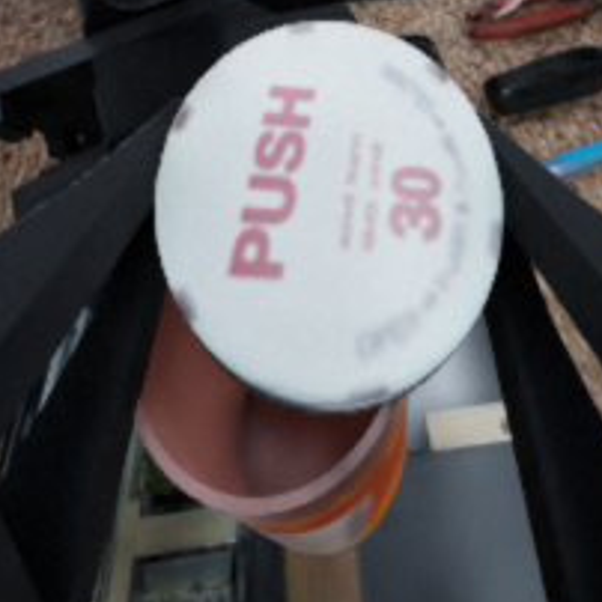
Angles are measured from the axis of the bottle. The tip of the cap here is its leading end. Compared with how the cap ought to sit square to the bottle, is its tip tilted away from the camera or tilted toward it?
Away from the camera
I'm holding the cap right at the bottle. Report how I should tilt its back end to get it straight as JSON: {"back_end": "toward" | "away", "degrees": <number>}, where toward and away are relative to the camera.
{"back_end": "away", "degrees": 13}
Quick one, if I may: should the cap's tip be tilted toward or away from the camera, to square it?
Toward
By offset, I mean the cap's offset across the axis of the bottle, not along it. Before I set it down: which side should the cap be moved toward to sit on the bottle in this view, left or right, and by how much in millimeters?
Left, 15.2 millimeters
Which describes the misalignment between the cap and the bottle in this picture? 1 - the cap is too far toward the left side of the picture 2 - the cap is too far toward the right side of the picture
2
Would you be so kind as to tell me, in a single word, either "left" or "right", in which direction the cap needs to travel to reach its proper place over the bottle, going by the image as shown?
left
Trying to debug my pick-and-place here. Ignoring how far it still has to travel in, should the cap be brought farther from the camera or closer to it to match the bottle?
Closer
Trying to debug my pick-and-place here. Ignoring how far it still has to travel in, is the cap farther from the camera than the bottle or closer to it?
Farther
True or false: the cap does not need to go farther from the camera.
True
